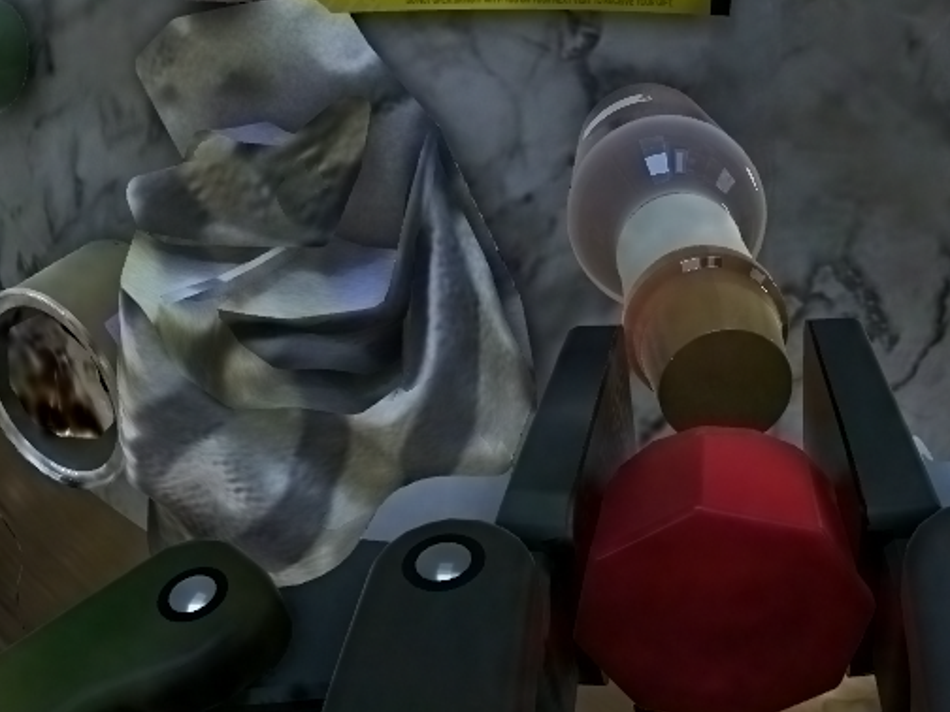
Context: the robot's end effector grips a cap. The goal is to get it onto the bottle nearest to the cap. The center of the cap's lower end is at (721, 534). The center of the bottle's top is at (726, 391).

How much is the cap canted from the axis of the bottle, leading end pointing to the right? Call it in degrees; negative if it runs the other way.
7
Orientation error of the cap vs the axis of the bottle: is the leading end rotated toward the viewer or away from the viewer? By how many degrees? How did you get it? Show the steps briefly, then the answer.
If it were straight, the cap would be seen about 42° from end-on
It's seen about 34° from end-on
Its rear end leans 42 - 34 = 8° toward the viewer, so its leading end points away from the viewer
=> Away, 8 degrees
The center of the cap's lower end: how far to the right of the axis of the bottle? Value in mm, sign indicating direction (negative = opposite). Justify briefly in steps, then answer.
Leading end at (721, 534), bottle at (726, 391)
Gap along the axis ≈ 29.8 mm
Pushed straight on, it lands at (683, 386)
Its miss has a component of 39.6 px to the left
Scale that way ≈ 7.61 px/mm
Offset = 39.6 / 7.61 = 5.2 mm
=> -5.2
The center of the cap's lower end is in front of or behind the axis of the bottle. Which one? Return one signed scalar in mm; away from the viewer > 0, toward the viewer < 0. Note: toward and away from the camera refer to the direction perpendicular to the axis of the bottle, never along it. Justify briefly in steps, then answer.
Leading end at (721, 534), bottle at (726, 391)
Gap along the axis ≈ 29.8 mm
Pushed straight on, it lands at (683, 386)
Its miss has a component of 16.4 px toward the viewer
Scale that way ≈ 6.54 px/mm
Offset = 16.4 / 6.54 = 2.5 mm
=> -2.5
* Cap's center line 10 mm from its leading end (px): (721, 598)
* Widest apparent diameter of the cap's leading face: 245 px
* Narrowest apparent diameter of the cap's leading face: 198 px
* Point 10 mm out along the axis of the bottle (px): (740, 431)
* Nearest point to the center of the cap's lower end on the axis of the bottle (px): (778, 536)
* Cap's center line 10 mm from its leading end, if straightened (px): (740, 607)
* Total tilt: 11 degrees
